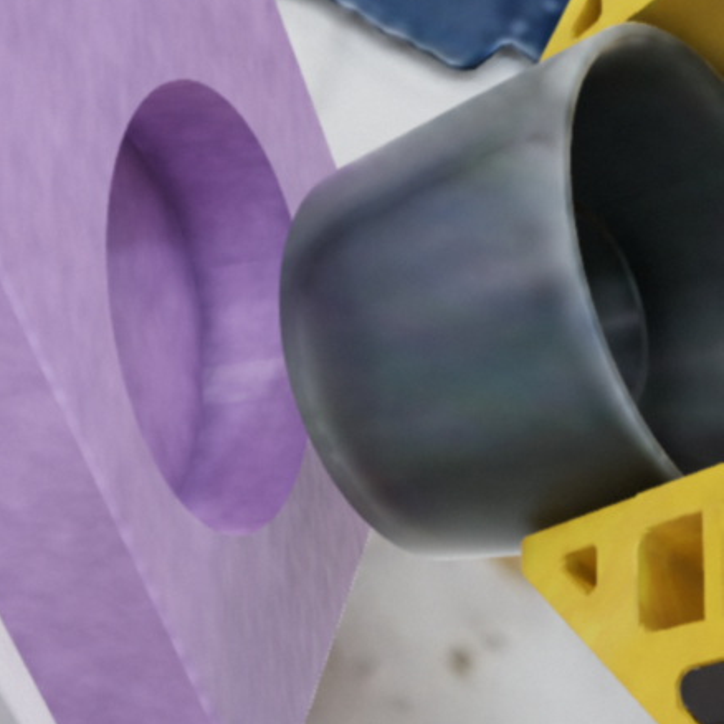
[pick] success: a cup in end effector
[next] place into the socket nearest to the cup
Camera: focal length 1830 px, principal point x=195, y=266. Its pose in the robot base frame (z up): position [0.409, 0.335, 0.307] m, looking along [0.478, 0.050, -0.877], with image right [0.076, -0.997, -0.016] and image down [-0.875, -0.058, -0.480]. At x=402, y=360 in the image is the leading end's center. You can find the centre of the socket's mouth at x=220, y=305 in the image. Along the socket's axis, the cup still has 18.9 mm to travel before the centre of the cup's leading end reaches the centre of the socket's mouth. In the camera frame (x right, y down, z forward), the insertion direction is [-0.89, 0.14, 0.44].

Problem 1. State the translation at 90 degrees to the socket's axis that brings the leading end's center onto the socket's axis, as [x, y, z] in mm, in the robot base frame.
[3.4, 6.4, 13.3]
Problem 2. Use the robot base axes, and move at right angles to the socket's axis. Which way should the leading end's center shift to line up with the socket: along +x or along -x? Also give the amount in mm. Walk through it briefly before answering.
Move toward the bottom of the picture ≈ -10.1 mm, along [-0.88, -0.19, -0.44]
Move to the far side ≈ -11.4 mm, along [0.48, -0.39, -0.79]
x: -10.1 × -0.88 + -11.4 × 0.48 = 3.4 mm
Answer: 3.4 mm +x
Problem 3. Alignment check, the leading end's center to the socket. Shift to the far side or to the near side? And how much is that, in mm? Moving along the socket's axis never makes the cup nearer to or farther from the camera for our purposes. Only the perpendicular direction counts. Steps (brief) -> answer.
Leading end at x=402, y=360, socket at x=220, y=305
Gap along the axis ≈ 18.9 mm
Pushed straight in, it lands at x=267, y=377
Its miss has a component of 36.9 px to the far side
Scale that way ≈ 3.24 px/mm
Offset = 36.9 / 3.24 = 11.4 mm
Answer: 11.4 mm to the near side
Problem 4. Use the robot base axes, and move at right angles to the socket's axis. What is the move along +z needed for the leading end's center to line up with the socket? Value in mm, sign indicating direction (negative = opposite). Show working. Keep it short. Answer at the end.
Move toward the bottom of the picture ≈ -10.1 mm, along [-0.88, -0.19, -0.44]
Move to the far side ≈ -11.4 mm, along [0.48, -0.39, -0.79]
z: -10.1 × -0.44 + -11.4 × -0.79 = 13.4 mm
Answer: 13.4
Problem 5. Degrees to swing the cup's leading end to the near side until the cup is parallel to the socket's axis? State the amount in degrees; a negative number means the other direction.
15
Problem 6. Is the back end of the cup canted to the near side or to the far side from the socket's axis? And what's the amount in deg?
15° to the near side
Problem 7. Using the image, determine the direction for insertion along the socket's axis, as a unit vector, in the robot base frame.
[0.02, 0.90, -0.44]
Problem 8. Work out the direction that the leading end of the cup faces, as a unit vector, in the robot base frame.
[0.02, 0.74, -0.67]
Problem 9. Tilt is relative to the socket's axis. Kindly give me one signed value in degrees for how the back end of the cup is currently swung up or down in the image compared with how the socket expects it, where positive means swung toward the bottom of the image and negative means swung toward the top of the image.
-8°
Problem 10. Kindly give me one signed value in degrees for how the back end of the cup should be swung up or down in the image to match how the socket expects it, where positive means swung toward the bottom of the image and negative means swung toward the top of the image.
+8°
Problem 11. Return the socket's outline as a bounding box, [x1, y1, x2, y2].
[105, 80, 313, 533]
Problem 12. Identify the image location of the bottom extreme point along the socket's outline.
x=251, y=533
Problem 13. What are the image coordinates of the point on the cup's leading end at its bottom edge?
x=452, y=557
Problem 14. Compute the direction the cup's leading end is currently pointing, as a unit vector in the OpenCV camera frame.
[-0.72, 0.26, 0.64]
